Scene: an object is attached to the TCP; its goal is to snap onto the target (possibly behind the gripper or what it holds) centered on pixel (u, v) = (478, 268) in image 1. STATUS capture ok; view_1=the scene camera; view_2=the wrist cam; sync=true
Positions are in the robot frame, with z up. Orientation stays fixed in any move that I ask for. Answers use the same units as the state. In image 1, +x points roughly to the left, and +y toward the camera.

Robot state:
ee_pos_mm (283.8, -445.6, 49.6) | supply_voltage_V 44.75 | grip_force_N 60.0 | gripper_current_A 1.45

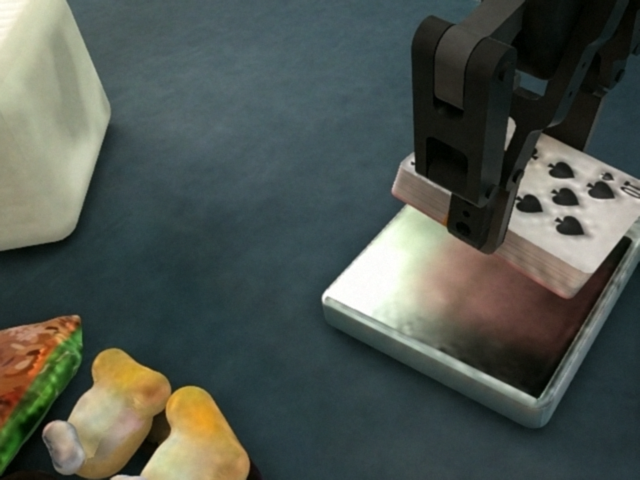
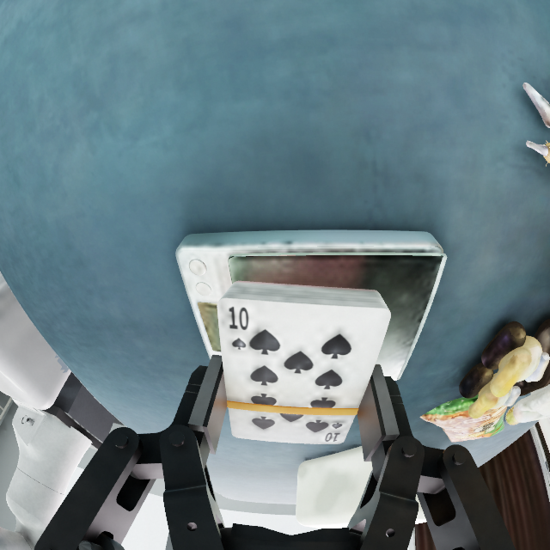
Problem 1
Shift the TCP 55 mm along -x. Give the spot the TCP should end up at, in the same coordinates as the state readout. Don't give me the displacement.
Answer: (228.8, -445.6, 49.6)
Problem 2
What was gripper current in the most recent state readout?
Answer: 1.45 A
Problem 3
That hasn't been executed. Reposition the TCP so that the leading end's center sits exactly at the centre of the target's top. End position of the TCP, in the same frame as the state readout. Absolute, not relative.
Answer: (298.0, -432.3, 25.7)
